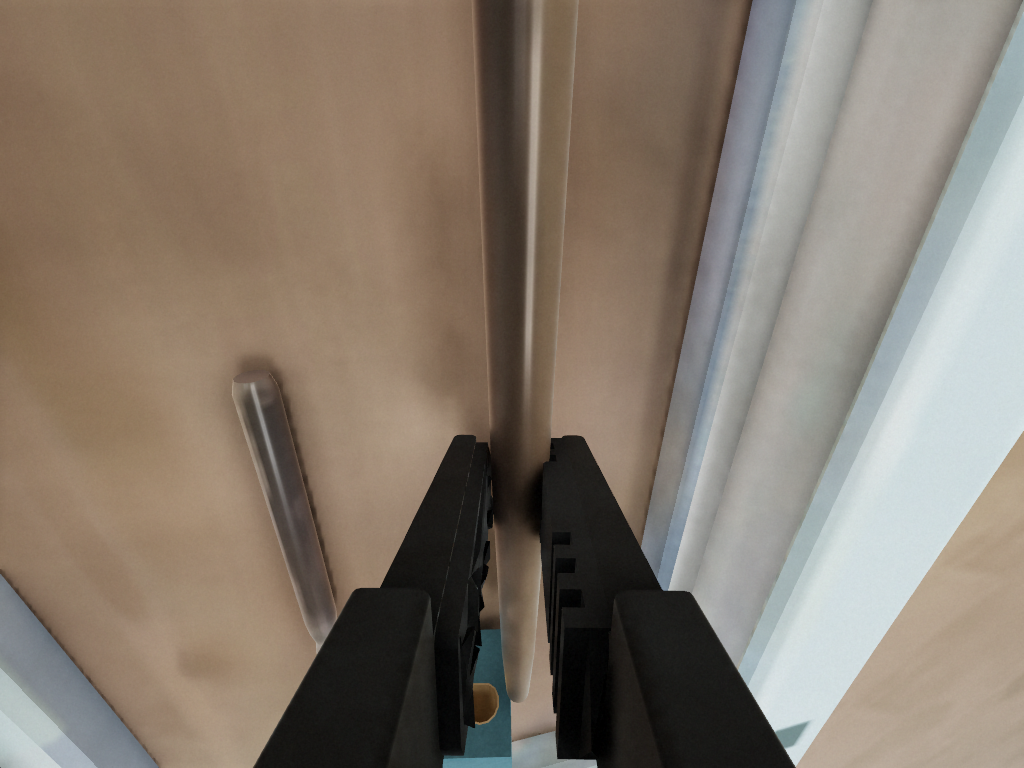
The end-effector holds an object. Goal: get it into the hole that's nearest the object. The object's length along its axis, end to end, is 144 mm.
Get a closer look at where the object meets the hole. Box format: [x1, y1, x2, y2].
[420, 578, 610, 768]
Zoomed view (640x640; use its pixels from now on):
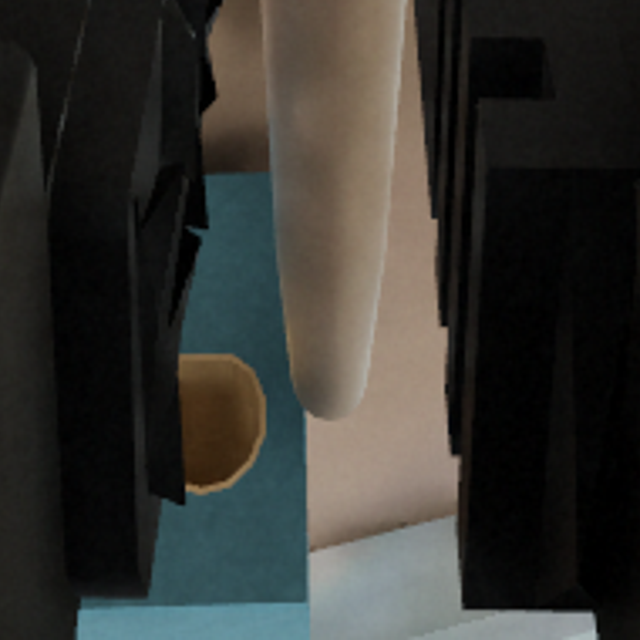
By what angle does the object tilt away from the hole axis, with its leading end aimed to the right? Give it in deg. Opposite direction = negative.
1
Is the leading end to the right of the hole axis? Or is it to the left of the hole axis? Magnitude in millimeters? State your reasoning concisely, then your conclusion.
Leading end at (328, 383), hole at (202, 417)
Gap along the axis ≈ 4.0 mm
Pushed straight in, it lands at (328, 412)
Its miss has a component of 125.7 px to the right
Scale that way ≈ 13.0 px/mm
Offset = 125.7 / 13.0 = 9.7 mm
=> right, 9.7 mm
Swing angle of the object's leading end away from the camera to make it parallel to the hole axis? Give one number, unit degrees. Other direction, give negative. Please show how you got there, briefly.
Leading end at (328, 383)
30 mm back along its center line: (330, 169)
If it were straight, that would be at (332, 129)
The difference has a component of 38.5 px nearer to the camera
At about 14.8 px/mm, that's 38.5 / 14.8 = 2.6 mm
Its rear end leans asin(2.6 / 30) = 5° that way, so its leading end points further from the camera
=> -5
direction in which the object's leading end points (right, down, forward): [0.00, 0.85, 0.52]
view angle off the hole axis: 26°
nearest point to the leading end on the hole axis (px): (201, 388)
